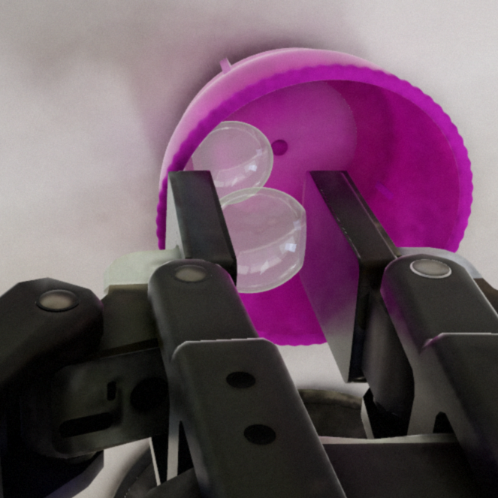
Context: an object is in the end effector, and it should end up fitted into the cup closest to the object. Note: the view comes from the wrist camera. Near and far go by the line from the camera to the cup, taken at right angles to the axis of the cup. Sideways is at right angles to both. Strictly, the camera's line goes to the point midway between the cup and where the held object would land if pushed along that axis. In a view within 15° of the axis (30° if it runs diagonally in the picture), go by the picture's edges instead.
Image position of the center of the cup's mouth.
(315, 219)
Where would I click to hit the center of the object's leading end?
(251, 235)
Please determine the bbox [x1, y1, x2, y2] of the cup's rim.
[169, 80, 460, 337]
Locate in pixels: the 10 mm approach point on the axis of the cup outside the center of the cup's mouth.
(328, 245)
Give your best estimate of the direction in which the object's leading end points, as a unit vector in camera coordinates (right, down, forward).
[-0.02, -0.43, 0.90]
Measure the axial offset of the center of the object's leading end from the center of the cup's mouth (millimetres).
1.8 mm
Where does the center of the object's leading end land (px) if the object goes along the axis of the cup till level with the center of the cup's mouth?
(249, 230)
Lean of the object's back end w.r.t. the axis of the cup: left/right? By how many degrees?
0.0°
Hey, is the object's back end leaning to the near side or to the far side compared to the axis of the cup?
Near side
